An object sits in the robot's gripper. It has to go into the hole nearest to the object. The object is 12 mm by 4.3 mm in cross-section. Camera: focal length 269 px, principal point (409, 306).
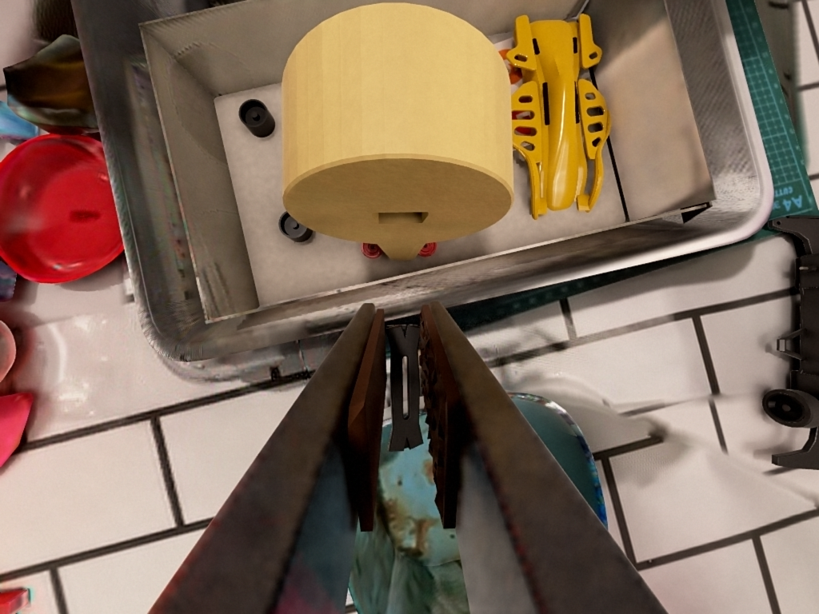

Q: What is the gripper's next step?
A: Roll the object 22 degrees anticlockwise, as seen from its back end. Then guide it straight in.
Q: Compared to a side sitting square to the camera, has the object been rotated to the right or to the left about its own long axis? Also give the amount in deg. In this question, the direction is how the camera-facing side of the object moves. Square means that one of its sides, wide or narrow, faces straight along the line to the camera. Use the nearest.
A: right, 21 degrees
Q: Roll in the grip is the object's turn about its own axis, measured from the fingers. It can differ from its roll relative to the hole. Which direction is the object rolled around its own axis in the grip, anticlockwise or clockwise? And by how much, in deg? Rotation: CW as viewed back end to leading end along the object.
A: clockwise, 21 degrees
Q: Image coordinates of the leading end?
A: (402, 324)
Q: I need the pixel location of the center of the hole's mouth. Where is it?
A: (400, 218)
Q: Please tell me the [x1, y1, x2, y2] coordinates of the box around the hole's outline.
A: [370, 211, 428, 223]
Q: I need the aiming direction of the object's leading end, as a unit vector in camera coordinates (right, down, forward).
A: [-0.02, -1.00, 0.00]
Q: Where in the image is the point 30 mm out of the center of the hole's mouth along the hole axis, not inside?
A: (401, 310)
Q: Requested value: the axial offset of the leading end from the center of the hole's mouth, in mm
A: 35 mm
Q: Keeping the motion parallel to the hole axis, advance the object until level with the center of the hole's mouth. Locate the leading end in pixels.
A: (400, 218)
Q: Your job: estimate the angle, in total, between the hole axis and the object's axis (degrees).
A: 1 degree
